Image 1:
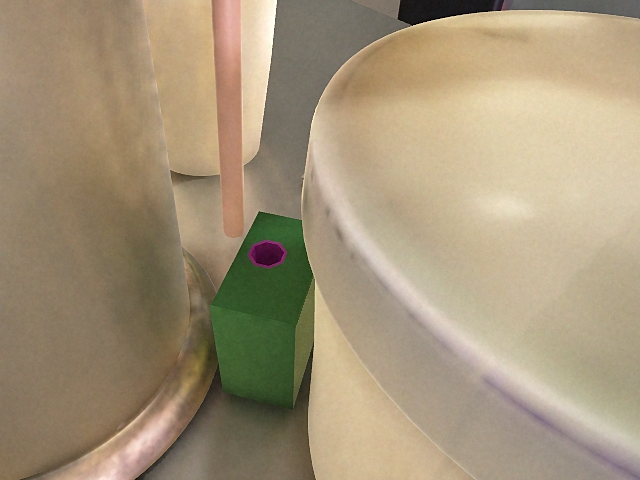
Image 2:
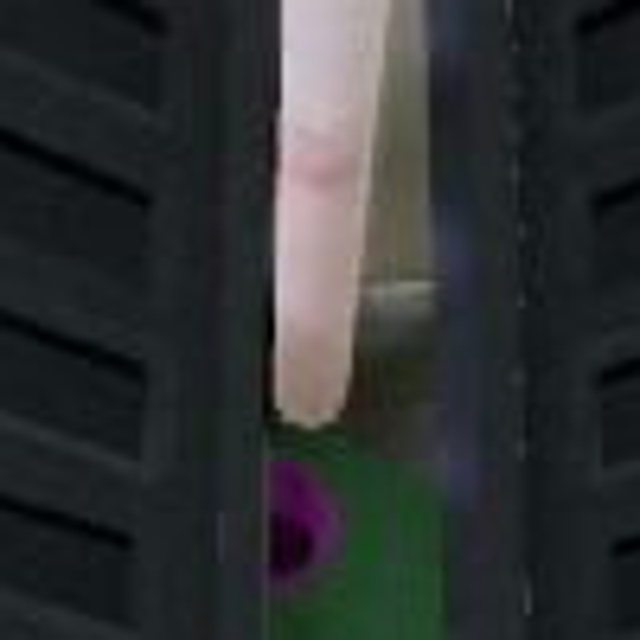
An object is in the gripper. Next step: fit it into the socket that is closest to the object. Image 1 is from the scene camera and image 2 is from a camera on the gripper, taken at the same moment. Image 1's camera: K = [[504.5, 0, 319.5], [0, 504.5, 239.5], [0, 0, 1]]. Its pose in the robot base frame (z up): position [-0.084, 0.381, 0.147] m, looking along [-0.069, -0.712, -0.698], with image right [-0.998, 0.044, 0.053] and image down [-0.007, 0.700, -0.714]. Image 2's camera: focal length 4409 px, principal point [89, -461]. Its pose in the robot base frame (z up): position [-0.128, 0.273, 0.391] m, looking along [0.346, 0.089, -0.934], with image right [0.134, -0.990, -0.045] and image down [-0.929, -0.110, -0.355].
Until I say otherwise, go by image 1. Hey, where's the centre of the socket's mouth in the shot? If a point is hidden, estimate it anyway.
[267, 253]

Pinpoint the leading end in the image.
[233, 231]

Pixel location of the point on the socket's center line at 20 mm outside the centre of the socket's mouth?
[265, 199]

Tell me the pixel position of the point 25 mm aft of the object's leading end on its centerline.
[231, 156]

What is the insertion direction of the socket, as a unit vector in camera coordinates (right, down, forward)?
[-0.05, 0.71, 0.70]

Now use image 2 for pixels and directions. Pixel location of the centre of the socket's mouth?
[265, 521]

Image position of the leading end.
[309, 392]

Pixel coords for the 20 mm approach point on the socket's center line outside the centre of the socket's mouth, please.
[263, 481]

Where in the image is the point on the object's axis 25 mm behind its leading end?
[311, 346]

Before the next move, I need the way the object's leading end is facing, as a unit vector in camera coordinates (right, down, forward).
[0.04, 0.31, 0.95]

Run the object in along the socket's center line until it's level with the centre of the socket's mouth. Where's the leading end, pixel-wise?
[309, 406]

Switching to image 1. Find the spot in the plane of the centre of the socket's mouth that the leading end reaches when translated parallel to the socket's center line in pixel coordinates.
[235, 247]

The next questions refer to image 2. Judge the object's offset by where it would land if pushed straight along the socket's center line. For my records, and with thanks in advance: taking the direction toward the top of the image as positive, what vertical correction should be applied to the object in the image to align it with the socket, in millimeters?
-8.8 mm

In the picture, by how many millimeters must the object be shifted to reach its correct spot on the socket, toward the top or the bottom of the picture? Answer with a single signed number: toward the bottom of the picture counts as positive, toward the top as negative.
+8.8 mm

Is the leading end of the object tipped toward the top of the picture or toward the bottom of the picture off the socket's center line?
Up
